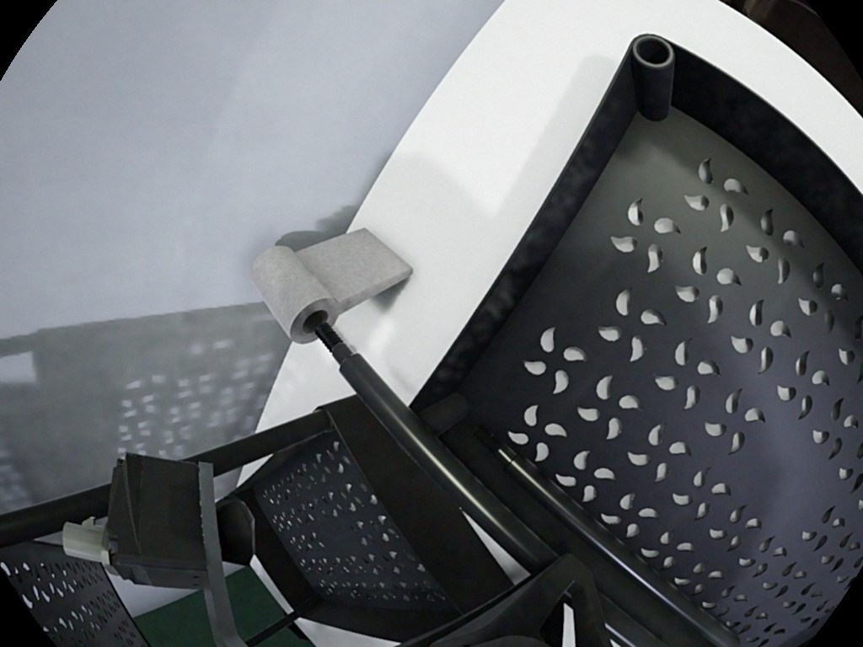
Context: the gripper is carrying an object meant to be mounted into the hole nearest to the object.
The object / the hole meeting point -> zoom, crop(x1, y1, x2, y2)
crop(270, 290, 380, 400)
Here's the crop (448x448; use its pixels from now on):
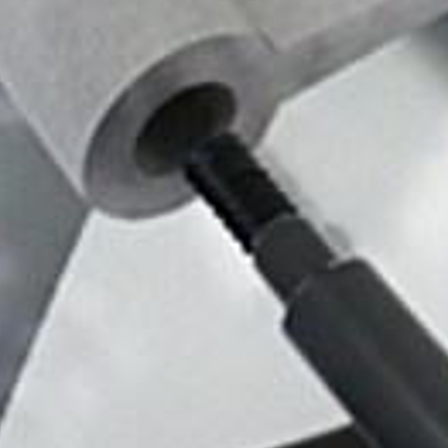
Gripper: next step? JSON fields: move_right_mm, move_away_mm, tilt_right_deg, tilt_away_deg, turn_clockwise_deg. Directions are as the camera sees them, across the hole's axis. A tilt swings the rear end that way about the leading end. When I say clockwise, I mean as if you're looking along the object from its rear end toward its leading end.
{"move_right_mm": -0.4, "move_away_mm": -0.4, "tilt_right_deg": 1, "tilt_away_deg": 0, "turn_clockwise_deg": 0}
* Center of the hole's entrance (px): (186, 130)
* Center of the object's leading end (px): (202, 145)
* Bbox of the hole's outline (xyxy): [132, 81, 237, 177]
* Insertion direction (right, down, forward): [-0.68, -0.64, 0.36]
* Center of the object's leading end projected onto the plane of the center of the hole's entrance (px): (189, 129)
